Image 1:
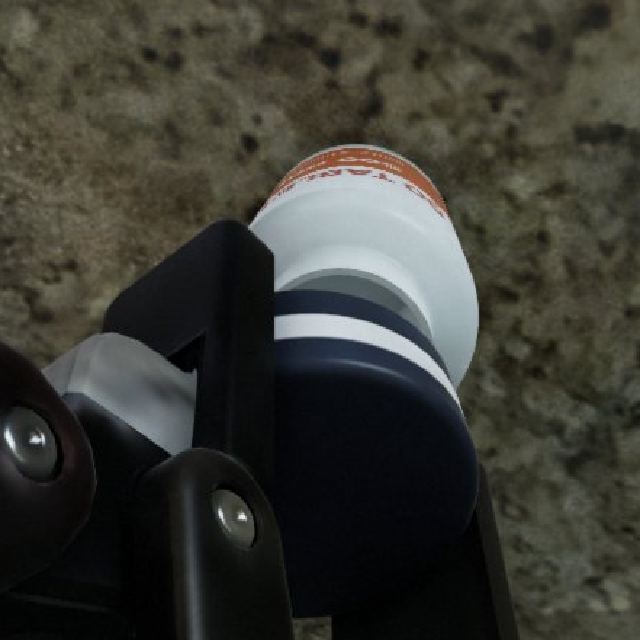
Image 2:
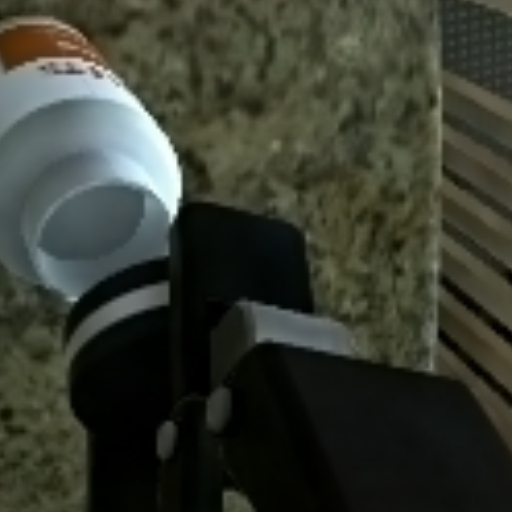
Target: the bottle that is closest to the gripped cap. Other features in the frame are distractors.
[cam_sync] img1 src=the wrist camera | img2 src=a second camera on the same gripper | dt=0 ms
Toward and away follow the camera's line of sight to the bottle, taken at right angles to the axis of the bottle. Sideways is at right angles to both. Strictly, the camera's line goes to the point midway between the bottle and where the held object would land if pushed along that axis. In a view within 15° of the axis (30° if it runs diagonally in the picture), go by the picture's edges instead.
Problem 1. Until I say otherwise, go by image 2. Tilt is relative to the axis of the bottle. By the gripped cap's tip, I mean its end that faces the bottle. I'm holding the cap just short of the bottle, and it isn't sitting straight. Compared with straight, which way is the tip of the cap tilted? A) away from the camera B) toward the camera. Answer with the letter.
B
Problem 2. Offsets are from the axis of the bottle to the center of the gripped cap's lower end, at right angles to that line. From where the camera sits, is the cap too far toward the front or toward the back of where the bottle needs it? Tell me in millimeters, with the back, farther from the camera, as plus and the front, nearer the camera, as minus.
-5 mm
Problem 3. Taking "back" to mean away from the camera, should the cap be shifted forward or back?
back
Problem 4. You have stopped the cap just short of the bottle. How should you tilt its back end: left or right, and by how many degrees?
Right, 14.9°
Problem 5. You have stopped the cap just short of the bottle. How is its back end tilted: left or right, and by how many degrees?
Left, 14.9°
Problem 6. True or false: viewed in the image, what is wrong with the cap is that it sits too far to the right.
True
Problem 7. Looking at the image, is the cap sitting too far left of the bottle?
No
